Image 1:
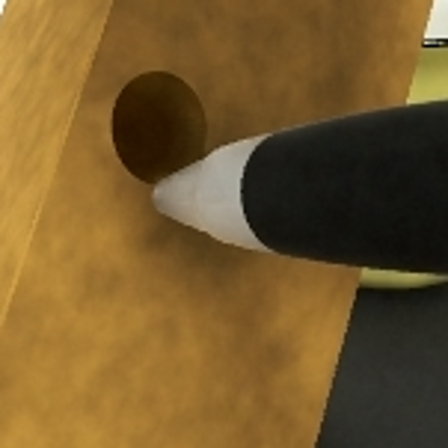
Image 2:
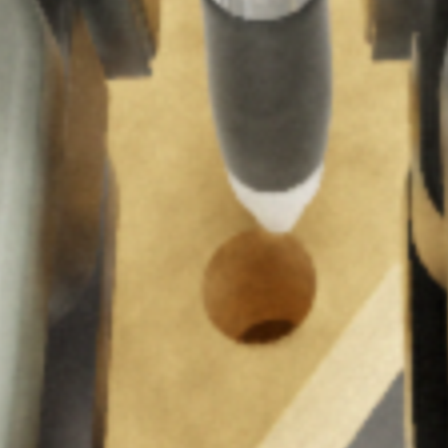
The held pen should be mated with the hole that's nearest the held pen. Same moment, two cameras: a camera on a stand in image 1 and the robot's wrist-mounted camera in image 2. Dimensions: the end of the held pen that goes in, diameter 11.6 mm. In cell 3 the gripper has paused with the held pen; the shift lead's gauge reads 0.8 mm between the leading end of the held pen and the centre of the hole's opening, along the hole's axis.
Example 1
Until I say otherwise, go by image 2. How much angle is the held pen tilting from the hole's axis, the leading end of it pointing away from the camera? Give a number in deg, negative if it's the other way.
1
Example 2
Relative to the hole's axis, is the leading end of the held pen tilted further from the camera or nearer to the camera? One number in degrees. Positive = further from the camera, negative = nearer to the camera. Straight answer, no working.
1
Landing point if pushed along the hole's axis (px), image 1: (162, 196)
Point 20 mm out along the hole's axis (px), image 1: (298, 106)
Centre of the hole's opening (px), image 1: (160, 128)
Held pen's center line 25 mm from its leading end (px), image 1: (350, 190)
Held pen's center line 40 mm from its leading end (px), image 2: (268, 41)
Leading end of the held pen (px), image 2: (278, 216)
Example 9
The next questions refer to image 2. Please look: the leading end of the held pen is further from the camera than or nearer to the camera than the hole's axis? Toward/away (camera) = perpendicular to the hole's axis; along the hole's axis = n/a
Further
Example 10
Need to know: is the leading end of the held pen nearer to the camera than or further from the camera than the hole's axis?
Further
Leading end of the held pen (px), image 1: (167, 196)
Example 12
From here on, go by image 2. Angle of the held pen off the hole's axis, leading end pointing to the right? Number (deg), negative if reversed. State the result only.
-1
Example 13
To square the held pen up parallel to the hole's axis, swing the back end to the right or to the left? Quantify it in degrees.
Left, 1°
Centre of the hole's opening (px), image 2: (259, 285)
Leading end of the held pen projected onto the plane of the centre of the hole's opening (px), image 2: (279, 219)
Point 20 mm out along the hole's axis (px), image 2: (246, 207)
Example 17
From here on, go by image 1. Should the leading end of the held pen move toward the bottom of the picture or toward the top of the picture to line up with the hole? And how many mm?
Up, 7.3 mm
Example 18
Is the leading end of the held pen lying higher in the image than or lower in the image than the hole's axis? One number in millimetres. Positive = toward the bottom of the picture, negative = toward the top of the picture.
7.3
